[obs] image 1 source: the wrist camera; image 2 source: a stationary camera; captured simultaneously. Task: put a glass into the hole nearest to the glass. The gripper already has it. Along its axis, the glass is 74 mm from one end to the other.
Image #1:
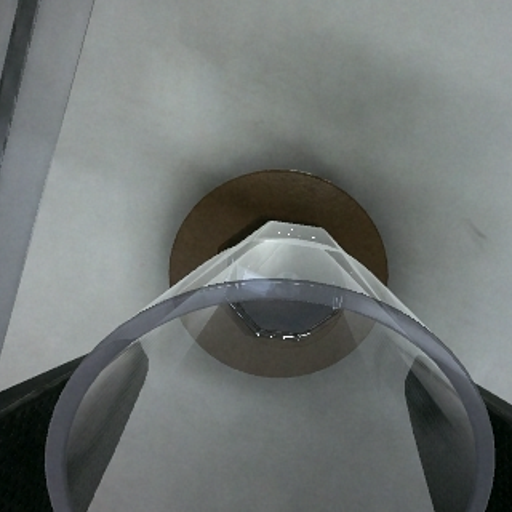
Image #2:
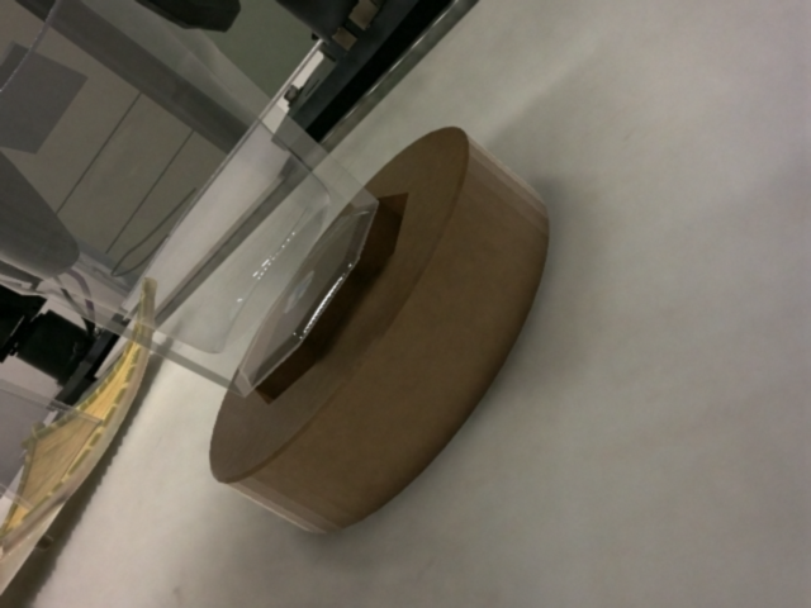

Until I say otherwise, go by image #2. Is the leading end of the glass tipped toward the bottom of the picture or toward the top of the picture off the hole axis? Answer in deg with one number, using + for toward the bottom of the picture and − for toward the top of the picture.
+1

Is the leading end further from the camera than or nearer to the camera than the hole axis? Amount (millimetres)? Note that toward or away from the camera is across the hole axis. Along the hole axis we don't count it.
1 mm further

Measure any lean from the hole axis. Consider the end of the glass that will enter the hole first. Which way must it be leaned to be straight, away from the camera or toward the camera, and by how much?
Away from the camera, 2°

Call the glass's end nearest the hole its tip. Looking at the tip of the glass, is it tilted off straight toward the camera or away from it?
Toward
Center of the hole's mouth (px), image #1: (279, 281)
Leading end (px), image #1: (287, 283)
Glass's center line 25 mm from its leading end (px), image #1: (285, 317)
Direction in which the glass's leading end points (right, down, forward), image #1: [-0.02, -0.22, 0.98]
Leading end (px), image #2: (304, 295)
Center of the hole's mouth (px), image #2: (327, 293)
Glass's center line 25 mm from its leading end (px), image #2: (200, 223)
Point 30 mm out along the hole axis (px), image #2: (201, 206)
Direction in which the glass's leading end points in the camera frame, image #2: [0.77, 0.56, 0.30]
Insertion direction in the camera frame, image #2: [0.77, 0.55, 0.33]
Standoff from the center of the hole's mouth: 3 mm
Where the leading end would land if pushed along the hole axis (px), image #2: (317, 304)
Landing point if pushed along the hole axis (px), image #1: (288, 280)
